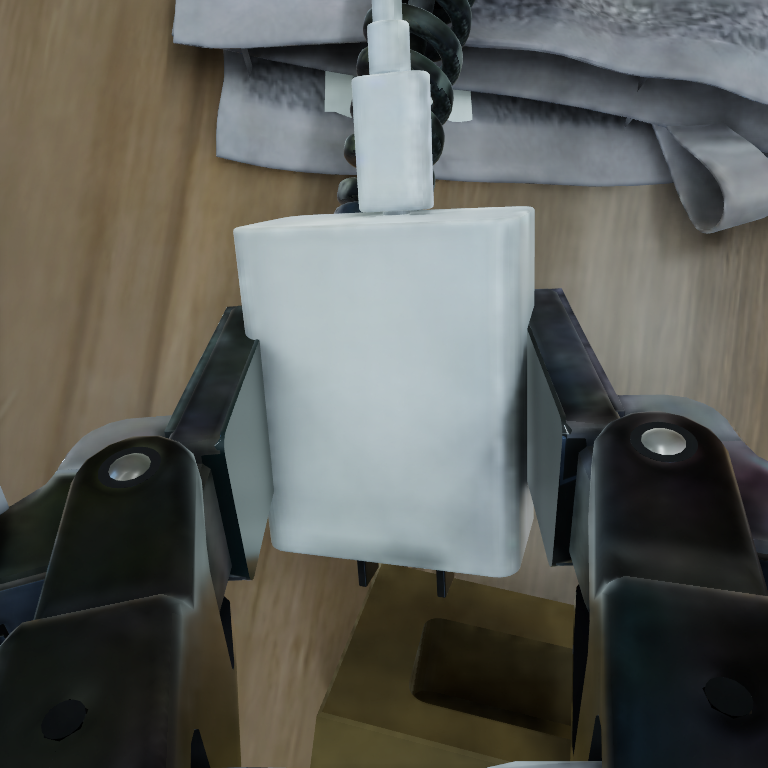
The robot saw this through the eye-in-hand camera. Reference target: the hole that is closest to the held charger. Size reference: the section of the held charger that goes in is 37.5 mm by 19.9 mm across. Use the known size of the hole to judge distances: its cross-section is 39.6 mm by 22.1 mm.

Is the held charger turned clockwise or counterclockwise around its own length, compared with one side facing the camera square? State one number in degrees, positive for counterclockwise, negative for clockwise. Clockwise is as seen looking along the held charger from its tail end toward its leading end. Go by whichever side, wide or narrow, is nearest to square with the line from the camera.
-18
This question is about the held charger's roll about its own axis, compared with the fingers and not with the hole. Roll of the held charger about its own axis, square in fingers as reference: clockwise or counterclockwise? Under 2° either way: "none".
clockwise
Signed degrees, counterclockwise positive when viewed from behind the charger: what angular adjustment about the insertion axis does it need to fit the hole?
+7
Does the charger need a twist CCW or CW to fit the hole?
It needs a 7° twist CCW.
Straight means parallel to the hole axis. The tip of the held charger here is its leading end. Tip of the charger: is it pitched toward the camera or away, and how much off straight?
Away, 3°
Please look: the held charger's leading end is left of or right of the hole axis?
left
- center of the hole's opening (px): (536, 681)
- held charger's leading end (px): (406, 581)
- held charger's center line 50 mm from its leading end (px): (387, 262)
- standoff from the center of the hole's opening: 0.014 m
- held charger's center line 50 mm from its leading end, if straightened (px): (457, 264)
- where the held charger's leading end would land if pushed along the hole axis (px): (394, 656)
